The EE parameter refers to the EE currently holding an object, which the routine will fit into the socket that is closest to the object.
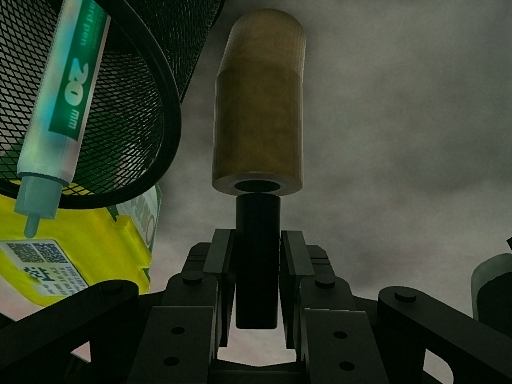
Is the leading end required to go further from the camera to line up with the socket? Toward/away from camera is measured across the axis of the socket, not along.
yes

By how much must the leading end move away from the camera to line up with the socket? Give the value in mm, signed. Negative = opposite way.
9.7

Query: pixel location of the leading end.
(258, 198)

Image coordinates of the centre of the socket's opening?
(257, 186)

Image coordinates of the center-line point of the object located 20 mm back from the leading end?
(257, 256)

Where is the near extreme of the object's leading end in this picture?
(258, 192)

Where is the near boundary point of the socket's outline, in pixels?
(257, 180)

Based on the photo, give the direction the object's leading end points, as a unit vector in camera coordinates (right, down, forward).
[0.02, -0.97, 0.26]

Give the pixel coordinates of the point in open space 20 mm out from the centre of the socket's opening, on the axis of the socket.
(256, 240)

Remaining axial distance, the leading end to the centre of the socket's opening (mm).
7.0 mm

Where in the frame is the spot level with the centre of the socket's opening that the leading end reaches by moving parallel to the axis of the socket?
(258, 179)

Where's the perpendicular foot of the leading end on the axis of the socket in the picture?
(257, 204)
